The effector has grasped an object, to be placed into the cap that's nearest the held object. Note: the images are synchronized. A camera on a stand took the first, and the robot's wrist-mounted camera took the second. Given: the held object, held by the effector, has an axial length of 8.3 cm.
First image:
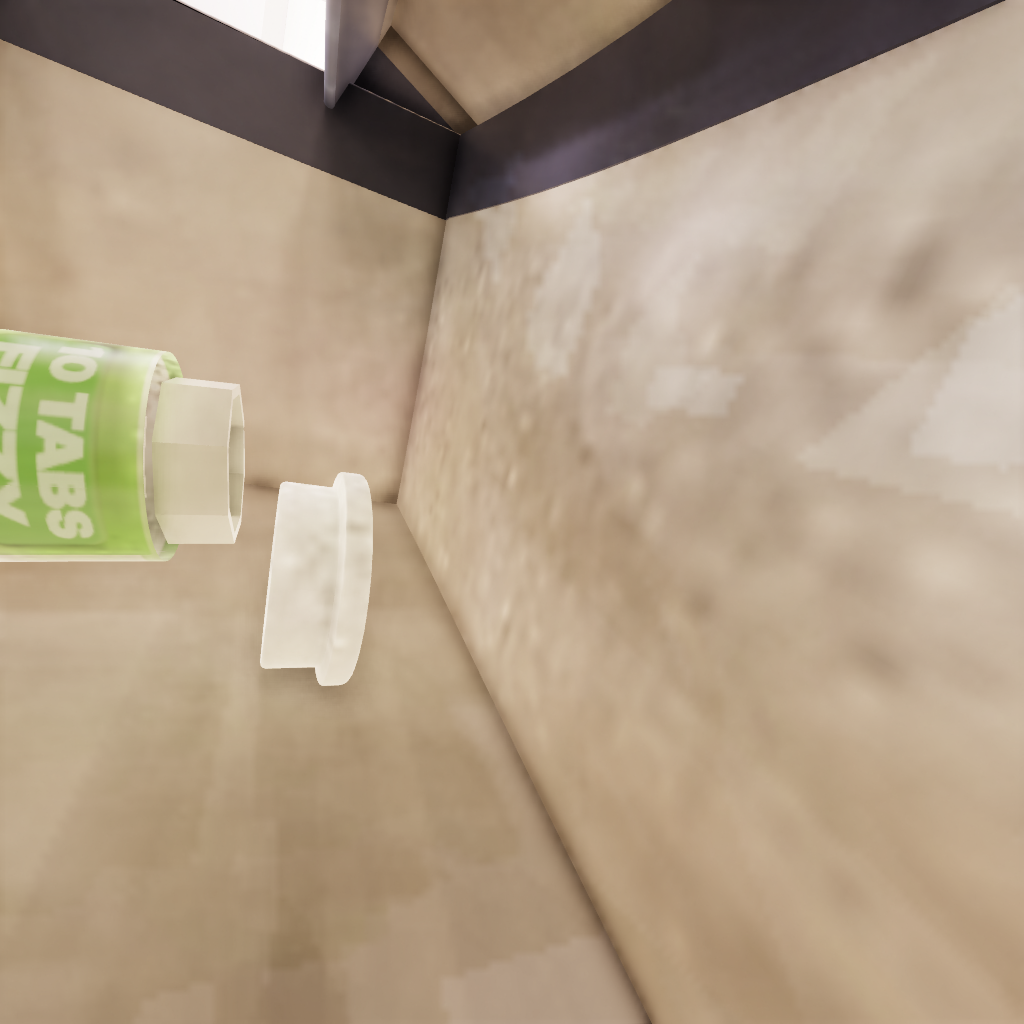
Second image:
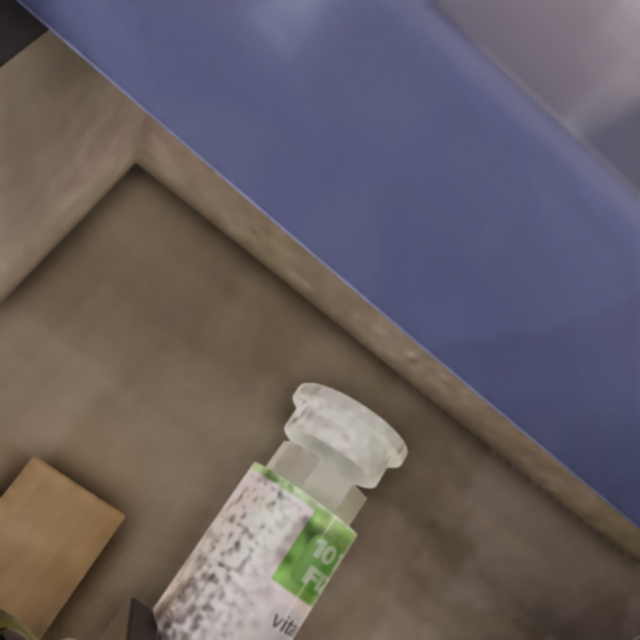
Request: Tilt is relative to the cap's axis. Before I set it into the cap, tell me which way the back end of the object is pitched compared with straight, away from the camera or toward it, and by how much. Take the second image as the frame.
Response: Away from the camera by 4°

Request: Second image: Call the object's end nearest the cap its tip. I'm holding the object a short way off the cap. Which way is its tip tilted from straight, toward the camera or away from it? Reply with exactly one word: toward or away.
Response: toward

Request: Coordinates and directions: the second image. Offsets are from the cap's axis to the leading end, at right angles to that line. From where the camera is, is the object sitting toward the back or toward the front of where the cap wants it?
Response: front

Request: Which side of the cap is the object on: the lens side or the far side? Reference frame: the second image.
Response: the lens side

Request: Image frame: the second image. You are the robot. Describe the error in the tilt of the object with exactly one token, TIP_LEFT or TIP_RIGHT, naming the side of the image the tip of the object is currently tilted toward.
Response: TIP_RIGHT

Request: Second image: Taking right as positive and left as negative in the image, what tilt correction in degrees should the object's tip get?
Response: -2°
